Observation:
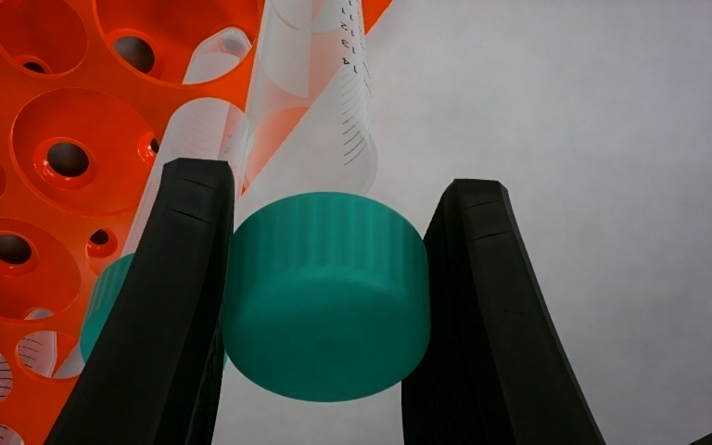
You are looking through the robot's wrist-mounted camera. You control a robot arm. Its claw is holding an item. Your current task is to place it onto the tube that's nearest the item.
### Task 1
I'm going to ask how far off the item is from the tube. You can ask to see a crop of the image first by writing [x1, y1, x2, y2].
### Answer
[140, 60, 510, 430]
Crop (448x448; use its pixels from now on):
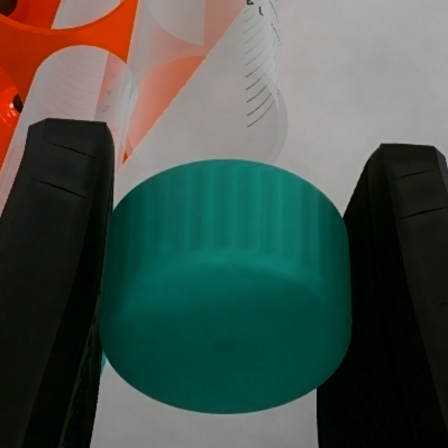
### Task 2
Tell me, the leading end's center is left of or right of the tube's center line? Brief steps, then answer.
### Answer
Leading end at [226, 249], tube at [203, 125]
Gap along the axis ≈ 16.4 mm
Pushed straight on, it lands at [225, 150]
Its miss has a component of 23.0 px right
Scale that way ≈ 10.06 px/mm
Offset = 23.0 / 10.06 = 2.3 mm
Answer: right
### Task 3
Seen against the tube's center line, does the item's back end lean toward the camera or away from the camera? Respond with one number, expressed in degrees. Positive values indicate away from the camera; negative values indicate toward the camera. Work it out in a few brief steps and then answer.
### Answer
If it were straight, the item would be seen about 37° from end-on
It's seen about 46° from end-on
Its back end leans 46 - 37 = 9° away from the camera, so its leading end points toward the camera
Answer: 9
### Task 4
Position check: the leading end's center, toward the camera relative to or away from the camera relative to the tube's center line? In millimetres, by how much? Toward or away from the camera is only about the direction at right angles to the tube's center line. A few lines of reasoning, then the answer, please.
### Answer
Leading end at [226, 249], tube at [203, 125]
Gap along the axis ≈ 16.4 mm
Pushed straight on, it lands at [225, 150]
Its miss has a component of 24.9 px away from the camera
Scale that way ≈ 8.62 px/mm
Offset = 24.9 / 8.62 = 2.9 mm
Answer: away, 2.9 mm
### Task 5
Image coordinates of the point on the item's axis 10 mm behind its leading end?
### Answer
[225, 339]
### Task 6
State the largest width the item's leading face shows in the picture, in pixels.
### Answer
245 px
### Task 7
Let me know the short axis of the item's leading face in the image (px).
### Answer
170 px
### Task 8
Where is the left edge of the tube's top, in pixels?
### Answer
[116, 123]
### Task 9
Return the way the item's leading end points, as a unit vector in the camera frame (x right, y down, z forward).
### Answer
[-0.02, -0.68, 0.73]
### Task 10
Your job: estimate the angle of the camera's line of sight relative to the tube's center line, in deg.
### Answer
30 degrees
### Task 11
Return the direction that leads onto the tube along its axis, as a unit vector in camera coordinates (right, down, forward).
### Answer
[-0.03, -0.56, 0.82]
